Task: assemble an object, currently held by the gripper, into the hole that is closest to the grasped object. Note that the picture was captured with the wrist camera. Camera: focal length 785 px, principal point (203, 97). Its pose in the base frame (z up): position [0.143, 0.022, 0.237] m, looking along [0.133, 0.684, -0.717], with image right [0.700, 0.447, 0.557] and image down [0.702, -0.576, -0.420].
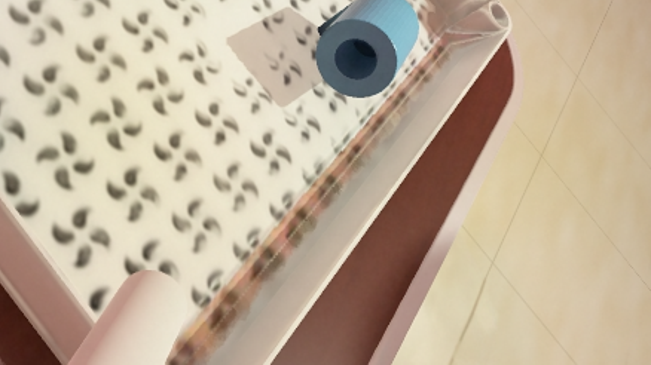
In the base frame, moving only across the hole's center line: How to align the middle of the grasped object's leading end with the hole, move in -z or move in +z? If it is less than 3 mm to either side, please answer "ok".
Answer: ok
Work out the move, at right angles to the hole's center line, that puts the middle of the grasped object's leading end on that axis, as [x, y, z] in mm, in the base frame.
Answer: [2.4, -0.8, -1.7]
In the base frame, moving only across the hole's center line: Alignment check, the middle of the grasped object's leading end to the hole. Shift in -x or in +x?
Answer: +x
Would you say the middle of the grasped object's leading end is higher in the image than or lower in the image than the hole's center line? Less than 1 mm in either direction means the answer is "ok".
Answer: Higher
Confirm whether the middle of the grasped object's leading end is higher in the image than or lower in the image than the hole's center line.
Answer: Higher
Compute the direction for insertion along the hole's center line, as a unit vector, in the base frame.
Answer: [0.15, 0.96, -0.23]
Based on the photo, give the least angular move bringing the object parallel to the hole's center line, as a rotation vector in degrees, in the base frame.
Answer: [17, -3, -1]
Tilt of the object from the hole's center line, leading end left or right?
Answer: Left
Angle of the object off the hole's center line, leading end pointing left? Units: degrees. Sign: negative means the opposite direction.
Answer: 12.9
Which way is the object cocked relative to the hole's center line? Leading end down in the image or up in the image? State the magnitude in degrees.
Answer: Down, 11.1°
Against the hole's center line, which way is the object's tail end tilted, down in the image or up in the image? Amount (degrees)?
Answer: Up, 11.1°
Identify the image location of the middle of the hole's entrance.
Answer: (355, 59)
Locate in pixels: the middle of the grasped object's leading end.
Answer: (152, 303)
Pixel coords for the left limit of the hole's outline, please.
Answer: (334, 56)
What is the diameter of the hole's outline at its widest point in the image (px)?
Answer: 43 px
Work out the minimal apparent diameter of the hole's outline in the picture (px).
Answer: 39 px
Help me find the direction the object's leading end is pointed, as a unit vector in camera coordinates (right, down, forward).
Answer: [0.19, -0.20, 0.96]
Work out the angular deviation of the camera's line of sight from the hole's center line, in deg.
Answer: 23.2°
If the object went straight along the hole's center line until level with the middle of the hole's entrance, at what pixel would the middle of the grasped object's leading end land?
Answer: (355, 52)
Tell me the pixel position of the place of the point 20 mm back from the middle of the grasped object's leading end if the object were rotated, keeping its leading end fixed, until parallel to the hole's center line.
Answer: (104, 363)
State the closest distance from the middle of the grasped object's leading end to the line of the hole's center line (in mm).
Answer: 3.1 mm
